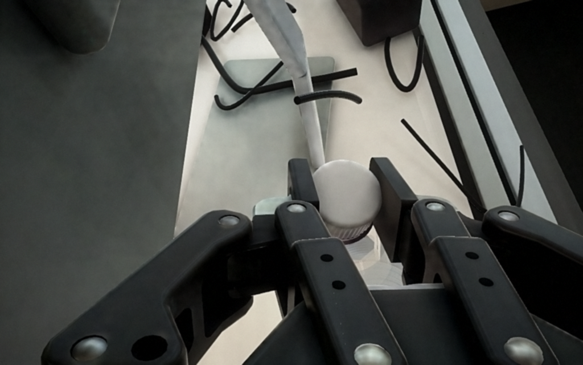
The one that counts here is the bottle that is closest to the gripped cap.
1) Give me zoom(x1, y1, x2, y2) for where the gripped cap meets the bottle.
zoom(250, 160, 390, 300)
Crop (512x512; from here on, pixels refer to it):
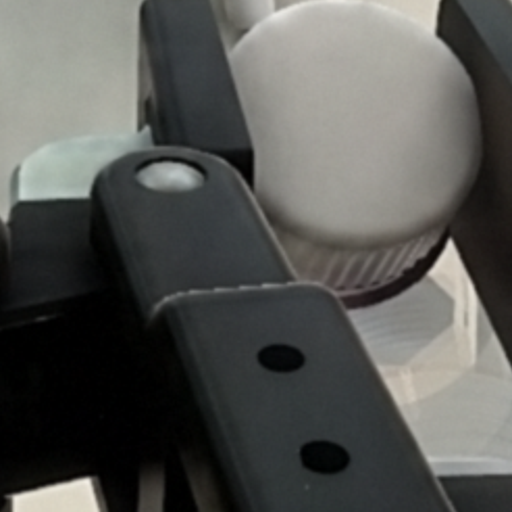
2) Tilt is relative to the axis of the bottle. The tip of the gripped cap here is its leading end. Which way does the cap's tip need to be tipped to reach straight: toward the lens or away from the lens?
Toward the lens, by 9°.
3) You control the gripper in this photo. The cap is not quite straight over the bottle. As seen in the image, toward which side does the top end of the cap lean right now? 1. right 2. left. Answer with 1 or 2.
1
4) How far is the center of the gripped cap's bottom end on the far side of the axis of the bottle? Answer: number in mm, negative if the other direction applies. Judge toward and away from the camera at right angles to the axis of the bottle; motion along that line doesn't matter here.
4.1
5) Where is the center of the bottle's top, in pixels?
(373, 289)
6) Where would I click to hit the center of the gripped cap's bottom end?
(320, 184)
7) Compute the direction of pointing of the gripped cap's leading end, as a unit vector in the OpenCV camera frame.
[-0.08, 0.44, 0.90]
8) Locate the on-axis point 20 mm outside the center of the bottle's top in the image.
(351, 204)
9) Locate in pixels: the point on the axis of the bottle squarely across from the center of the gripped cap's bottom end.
(353, 213)
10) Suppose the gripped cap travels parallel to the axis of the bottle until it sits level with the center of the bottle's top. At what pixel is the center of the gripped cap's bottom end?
(343, 262)
